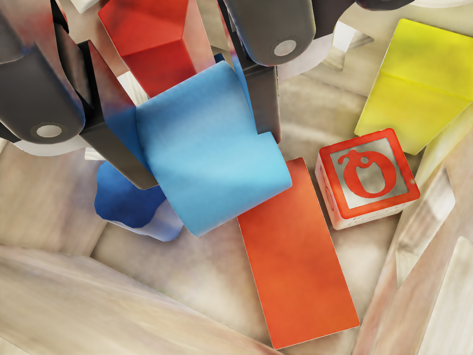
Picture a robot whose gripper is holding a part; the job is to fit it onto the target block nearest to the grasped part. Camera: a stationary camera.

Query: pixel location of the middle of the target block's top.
(289, 247)

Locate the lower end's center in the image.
(210, 148)

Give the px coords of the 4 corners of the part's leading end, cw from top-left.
(134, 114), (223, 66), (292, 186), (196, 238)

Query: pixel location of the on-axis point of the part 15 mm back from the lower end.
(201, 131)

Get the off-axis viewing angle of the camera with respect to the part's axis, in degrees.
19 degrees

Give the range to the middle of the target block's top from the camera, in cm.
14.4 cm

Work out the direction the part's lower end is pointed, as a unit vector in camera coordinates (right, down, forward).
[0.10, 0.22, 0.97]

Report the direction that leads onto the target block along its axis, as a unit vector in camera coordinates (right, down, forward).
[0.13, 0.27, 0.95]

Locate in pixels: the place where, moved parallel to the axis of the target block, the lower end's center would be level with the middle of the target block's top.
(228, 181)

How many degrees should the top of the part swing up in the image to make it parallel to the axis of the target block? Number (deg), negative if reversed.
3

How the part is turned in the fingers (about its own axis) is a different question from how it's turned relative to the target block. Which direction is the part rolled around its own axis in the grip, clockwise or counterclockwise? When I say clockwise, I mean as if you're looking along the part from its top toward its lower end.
counterclockwise

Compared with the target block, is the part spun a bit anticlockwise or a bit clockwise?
anticlockwise

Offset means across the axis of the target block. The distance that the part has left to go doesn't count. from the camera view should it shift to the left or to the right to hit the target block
to the right

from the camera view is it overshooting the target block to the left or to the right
to the left

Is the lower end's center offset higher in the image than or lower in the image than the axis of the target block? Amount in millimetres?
higher, 24.9 mm
